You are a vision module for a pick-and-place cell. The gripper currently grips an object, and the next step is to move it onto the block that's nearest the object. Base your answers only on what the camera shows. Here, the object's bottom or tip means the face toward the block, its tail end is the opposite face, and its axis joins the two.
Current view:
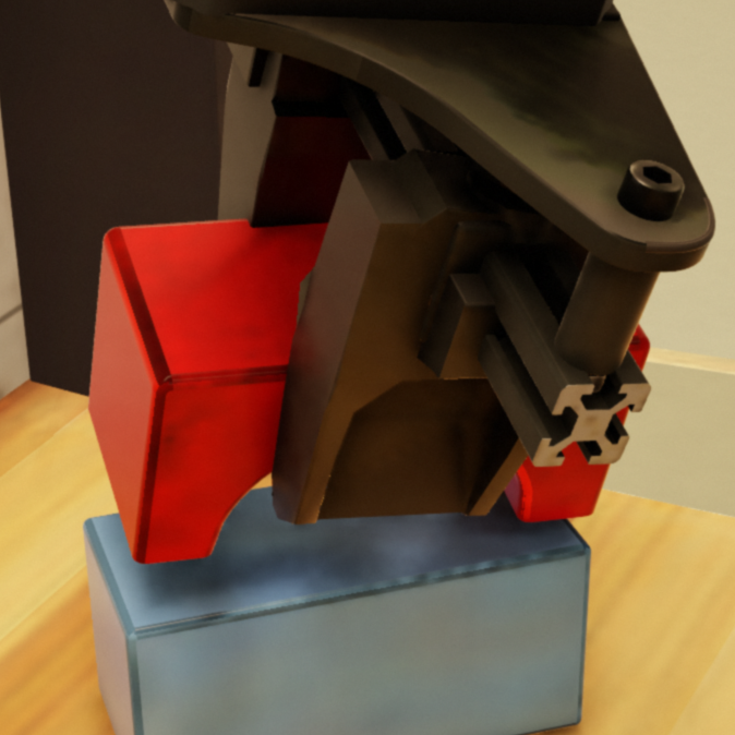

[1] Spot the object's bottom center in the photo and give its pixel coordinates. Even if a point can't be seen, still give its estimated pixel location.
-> (338, 460)
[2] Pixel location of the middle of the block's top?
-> (330, 530)
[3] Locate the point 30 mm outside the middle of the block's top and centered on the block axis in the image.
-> (325, 321)
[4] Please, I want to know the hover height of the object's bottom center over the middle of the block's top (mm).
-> 8.4 mm
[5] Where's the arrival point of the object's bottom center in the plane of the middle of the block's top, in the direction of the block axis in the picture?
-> (340, 516)
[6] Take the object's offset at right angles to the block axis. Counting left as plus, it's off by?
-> -1.2 mm
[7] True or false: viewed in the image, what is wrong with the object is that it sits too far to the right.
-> True
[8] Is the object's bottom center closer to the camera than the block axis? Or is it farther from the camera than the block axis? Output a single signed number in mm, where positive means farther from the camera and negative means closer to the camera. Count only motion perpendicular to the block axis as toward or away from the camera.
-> +3.6
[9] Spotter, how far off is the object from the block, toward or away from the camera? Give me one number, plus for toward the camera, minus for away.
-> -3.6 mm
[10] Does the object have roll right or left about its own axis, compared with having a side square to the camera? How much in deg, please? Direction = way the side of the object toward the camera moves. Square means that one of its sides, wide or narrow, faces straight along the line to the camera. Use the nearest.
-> Right, 25.0 degrees
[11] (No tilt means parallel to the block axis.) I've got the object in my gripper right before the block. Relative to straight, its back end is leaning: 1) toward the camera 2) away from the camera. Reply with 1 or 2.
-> 1
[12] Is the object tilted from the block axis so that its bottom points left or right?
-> Left
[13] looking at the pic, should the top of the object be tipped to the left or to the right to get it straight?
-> left
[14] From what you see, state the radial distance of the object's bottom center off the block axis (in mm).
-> 3.8 mm
